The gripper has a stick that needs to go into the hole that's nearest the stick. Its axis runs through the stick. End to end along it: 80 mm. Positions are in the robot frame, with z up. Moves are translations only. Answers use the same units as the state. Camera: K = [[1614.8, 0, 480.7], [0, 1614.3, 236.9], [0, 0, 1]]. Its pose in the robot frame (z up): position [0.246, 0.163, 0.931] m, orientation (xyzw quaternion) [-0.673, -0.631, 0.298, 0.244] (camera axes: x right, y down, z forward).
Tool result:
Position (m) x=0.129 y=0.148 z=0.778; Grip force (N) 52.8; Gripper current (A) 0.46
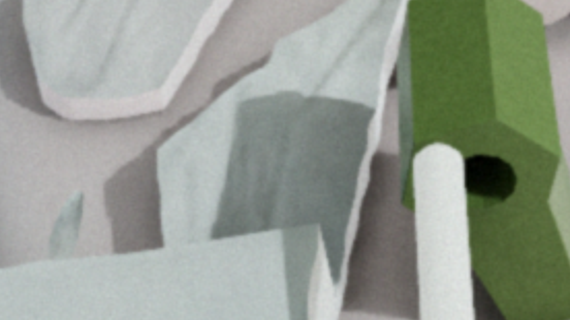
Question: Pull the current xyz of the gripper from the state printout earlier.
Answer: x=0.129 y=0.148 z=0.778
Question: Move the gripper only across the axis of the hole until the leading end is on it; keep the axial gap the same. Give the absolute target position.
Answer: x=0.129 y=0.153 z=0.766
